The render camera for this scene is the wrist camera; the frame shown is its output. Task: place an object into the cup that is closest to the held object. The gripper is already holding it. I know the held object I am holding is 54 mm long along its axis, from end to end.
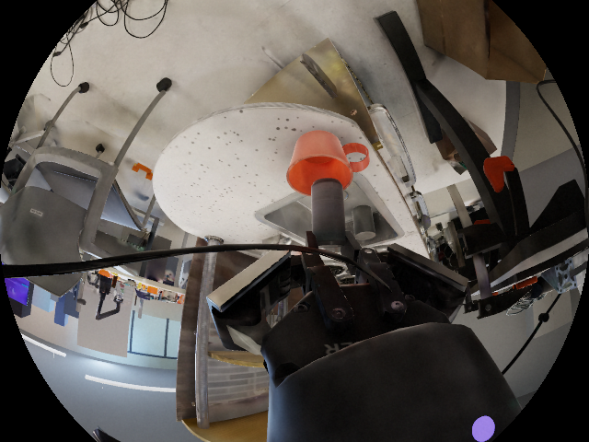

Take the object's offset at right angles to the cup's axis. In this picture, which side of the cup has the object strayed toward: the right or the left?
It has strayed toward the right.
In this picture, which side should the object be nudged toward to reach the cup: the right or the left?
It should be nudged toward the left.
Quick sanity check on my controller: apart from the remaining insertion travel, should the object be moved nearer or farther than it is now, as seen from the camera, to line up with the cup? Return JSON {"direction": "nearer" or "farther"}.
{"direction": "nearer"}
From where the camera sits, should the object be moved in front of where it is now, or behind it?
in front
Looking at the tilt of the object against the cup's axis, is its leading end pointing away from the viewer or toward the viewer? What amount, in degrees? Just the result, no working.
toward, 15 deg
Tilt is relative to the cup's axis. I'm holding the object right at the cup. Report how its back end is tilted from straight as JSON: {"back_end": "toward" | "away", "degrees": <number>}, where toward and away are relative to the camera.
{"back_end": "away", "degrees": 15}
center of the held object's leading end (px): [326, 183]
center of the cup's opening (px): [319, 178]
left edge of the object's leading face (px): [312, 184]
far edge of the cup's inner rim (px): [321, 196]
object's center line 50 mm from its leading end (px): [329, 241]
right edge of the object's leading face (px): [340, 182]
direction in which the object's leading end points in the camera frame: [0.00, -0.98, 0.22]
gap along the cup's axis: 3.7 mm
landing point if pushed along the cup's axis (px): [326, 180]
